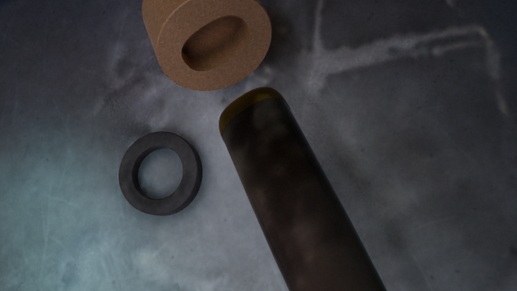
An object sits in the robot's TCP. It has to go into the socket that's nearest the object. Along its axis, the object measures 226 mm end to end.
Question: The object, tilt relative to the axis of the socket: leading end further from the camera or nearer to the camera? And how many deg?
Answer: 5.3° further
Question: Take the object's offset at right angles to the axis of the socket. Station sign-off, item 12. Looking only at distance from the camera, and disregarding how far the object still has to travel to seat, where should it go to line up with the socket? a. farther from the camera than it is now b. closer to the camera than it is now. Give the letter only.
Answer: b
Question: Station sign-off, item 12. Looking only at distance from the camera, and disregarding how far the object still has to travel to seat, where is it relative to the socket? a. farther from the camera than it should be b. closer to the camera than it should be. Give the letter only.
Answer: a
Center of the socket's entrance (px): (216, 44)
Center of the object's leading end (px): (249, 109)
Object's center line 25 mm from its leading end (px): (267, 146)
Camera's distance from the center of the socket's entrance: 27.2 cm
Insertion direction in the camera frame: [-0.34, -0.64, 0.69]
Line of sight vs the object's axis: 39.1°
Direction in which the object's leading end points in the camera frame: [-0.31, -0.58, 0.76]
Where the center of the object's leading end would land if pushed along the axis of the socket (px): (228, 67)
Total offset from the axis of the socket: 15.0 mm
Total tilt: 5.3°
